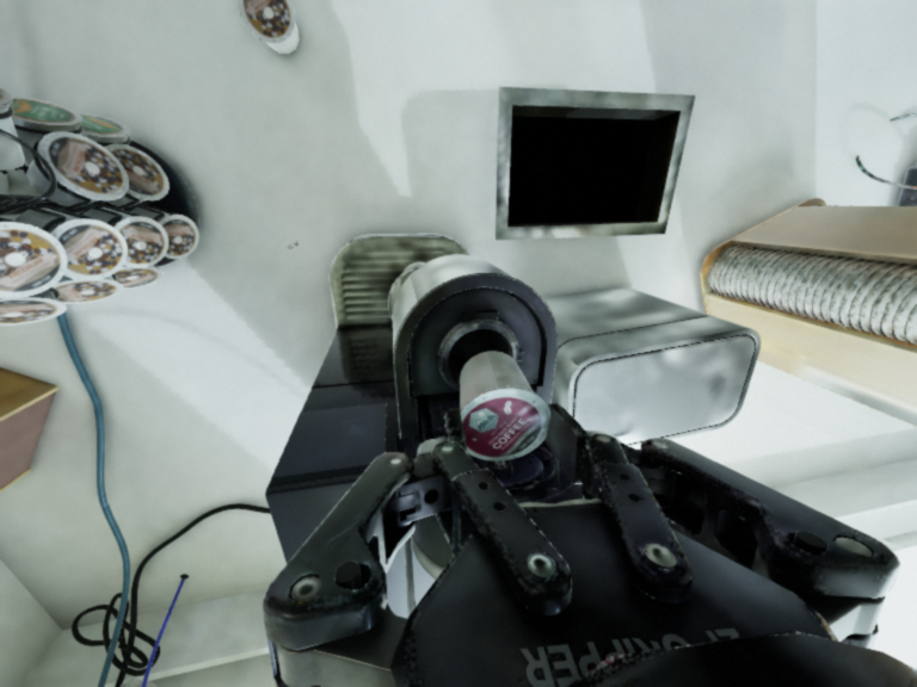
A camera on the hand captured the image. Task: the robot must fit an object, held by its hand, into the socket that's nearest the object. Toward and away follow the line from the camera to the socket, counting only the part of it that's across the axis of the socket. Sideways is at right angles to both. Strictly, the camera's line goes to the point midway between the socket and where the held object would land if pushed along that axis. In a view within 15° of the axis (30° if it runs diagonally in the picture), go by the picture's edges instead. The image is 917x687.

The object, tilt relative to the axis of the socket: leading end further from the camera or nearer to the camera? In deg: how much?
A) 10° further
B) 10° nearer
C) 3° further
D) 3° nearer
D
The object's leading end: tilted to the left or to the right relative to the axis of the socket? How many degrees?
9° right
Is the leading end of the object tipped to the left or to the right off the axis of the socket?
Right
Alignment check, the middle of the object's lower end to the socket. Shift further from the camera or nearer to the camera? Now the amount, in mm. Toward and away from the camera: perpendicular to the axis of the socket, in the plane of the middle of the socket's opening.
0.1 mm further
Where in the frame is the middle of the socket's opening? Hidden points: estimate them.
(480, 360)
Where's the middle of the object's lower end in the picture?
(489, 375)
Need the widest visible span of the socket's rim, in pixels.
67
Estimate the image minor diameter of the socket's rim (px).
58
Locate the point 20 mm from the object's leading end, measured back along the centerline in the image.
(495, 396)
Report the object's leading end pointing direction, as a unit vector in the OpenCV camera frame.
[-0.08, -0.50, 0.86]
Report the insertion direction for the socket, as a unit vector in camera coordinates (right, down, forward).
[-0.19, -0.38, 0.91]
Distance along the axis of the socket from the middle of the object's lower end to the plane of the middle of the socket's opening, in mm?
22.7 mm
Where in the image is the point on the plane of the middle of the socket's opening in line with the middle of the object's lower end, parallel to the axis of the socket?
(480, 360)
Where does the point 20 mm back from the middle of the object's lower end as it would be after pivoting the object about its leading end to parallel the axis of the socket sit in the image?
(499, 392)
